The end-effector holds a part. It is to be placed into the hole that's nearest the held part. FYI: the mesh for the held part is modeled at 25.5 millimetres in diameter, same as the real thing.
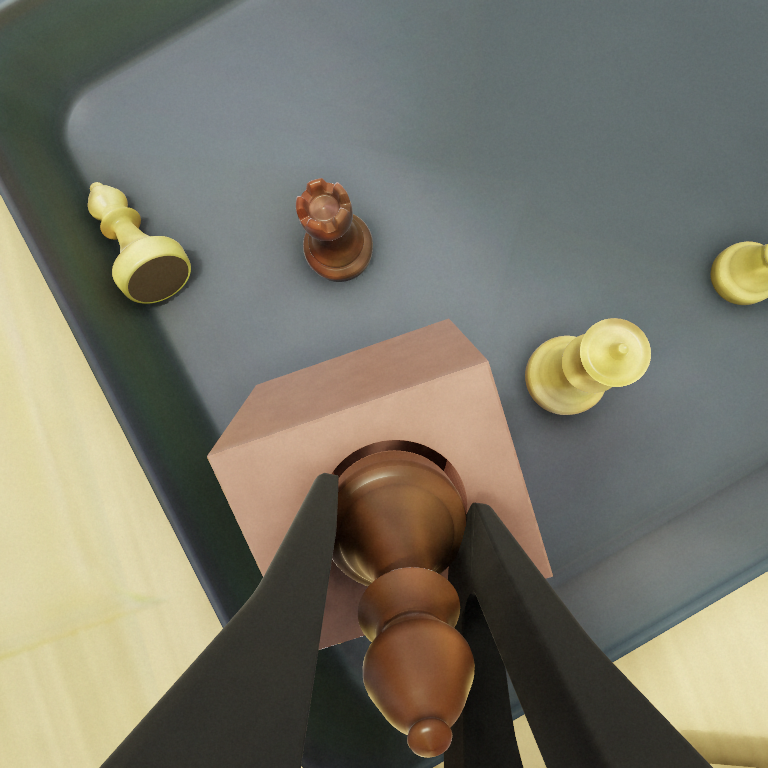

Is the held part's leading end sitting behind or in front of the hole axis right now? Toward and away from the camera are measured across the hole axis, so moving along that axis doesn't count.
in front

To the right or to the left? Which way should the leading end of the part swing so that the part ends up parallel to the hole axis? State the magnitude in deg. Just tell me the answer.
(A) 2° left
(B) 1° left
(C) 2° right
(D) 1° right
C

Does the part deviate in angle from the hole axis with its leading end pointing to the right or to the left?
left

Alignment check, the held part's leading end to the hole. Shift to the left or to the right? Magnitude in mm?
right, 0.4 mm

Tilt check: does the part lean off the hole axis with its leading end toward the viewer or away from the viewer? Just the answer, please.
toward

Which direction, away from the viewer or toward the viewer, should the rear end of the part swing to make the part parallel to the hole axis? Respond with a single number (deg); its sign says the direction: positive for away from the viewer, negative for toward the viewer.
-2

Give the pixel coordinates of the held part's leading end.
[392, 507]

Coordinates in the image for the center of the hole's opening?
[394, 508]

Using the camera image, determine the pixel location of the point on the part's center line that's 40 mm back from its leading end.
[419, 675]

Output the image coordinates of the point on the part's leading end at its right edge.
[456, 499]

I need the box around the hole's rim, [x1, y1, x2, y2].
[321, 440, 467, 572]

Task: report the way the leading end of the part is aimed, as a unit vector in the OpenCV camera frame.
[-0.07, -0.30, 0.95]

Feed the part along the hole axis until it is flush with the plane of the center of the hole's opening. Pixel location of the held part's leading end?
[391, 499]
